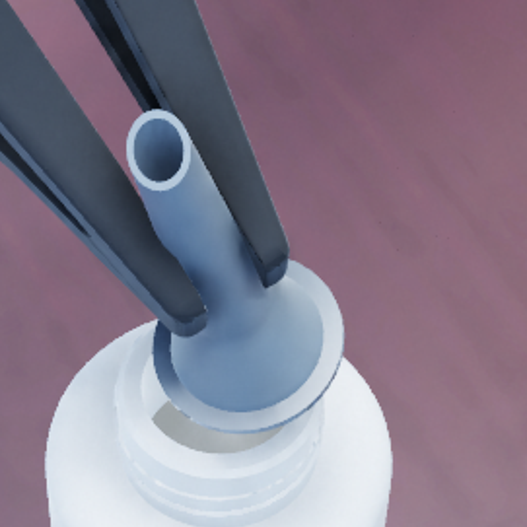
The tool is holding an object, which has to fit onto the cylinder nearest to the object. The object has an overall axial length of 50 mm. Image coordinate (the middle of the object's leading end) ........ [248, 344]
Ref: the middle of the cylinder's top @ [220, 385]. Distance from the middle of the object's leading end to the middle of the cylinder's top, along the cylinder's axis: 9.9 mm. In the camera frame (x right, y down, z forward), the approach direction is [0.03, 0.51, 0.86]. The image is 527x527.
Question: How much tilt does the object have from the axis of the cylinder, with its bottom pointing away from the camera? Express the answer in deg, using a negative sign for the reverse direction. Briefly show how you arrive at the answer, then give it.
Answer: Bottom at [248, 344]
30 mm back along its center line: [194, 228]
If it were straight, that would be at [251, 189]
The difference has a component of 33.8 px closer to the camera
At about 7.63 px/mm, that's 33.8 / 7.63 = 4.4 mm
Its top leans asin(4.4 / 30) = 8° that way, so its bottom points farther from the camera
Answer: 8
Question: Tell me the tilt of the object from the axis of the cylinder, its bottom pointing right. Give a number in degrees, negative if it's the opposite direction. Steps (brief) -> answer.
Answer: Bottom at [248, 344]
30 mm back along its center line: [194, 228]
If it were straight, that would be at [251, 189]
The difference has a component of 56.5 px left
At about 9.43 px/mm, that's 56.5 / 9.43 = 6.0 mm
Its top leans asin(6.0 / 30) = 12° that way, so its bottom points right
Answer: 12
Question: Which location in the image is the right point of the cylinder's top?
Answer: [324, 386]
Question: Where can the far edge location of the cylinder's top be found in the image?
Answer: [221, 299]
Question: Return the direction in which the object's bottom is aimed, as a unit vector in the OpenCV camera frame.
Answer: [0.23, 0.37, 0.90]
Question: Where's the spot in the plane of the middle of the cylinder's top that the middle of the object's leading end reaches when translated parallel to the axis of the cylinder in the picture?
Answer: [247, 390]
